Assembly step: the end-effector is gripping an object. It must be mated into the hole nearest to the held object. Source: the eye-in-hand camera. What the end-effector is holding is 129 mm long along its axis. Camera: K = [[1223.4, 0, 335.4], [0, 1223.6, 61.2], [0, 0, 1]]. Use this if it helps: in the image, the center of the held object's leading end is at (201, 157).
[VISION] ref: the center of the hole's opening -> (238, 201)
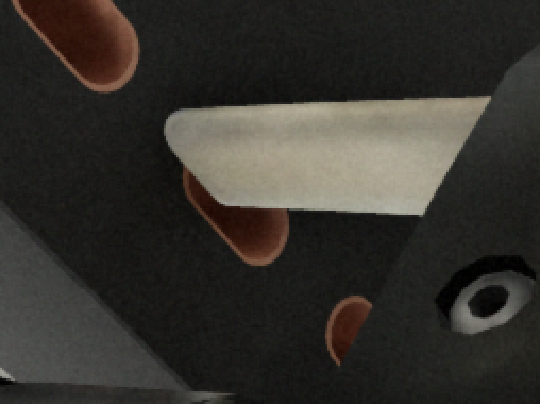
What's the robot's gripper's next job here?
Move the object 4.7 mm toward the bottom of the picture and 5.2 mm further from the camera. Then push it straight in.
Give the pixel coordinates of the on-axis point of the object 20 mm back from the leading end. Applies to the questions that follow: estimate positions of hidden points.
(326, 159)
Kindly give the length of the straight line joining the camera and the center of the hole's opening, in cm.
13.6 cm
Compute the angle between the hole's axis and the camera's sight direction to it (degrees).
38
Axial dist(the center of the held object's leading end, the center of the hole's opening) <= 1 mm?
yes
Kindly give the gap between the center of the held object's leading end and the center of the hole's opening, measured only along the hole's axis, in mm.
0.2
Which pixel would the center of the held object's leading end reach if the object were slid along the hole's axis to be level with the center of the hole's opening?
(200, 157)
